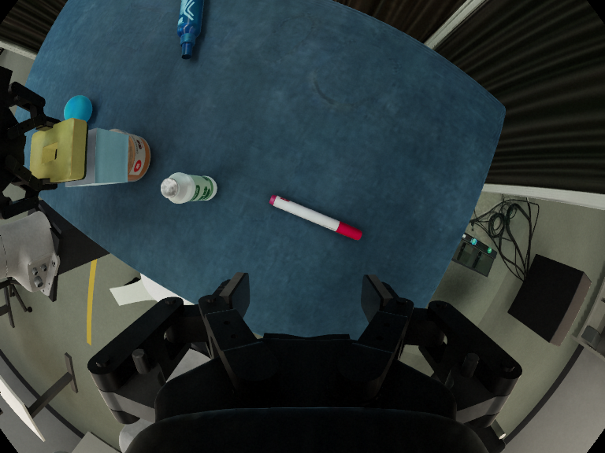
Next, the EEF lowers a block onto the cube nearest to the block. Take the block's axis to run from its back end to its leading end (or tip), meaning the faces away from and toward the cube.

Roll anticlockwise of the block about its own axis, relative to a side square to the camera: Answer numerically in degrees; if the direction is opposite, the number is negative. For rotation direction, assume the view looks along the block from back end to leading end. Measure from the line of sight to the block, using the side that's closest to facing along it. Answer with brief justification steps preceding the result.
Across its leading end, its midline runs from [62, 182] to [65, 130]
Square to the camera, that would run from [60, 182] to [67, 129]
So it's rolled about 9° anticlockwise
Answer: +9
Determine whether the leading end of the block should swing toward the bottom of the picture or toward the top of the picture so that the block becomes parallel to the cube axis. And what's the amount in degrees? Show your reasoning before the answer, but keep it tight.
Leading end at [63, 156]
20 mm back along its center line: [52, 155]
If it were straight, that would be at [52, 155]
The difference has a component of 0.1 px toward the top of the picture
At about 0.82 px/mm, that's 0.1 / 0.82 = 0.1 mm
Its back end leans asin(0.1 / 20) = 0° that way
Answer: 0°
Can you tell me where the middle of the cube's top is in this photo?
[79, 158]
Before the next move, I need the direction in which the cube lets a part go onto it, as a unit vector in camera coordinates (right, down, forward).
[0.01, -0.16, 0.99]
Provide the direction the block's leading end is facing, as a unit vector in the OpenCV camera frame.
[0.01, -0.16, 0.99]
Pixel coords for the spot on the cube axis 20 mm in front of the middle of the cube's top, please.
[68, 157]
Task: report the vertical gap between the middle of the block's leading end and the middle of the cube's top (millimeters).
17.0 mm
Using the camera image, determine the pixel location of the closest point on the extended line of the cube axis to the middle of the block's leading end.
[69, 158]
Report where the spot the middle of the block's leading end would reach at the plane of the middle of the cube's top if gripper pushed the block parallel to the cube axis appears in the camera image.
[72, 156]
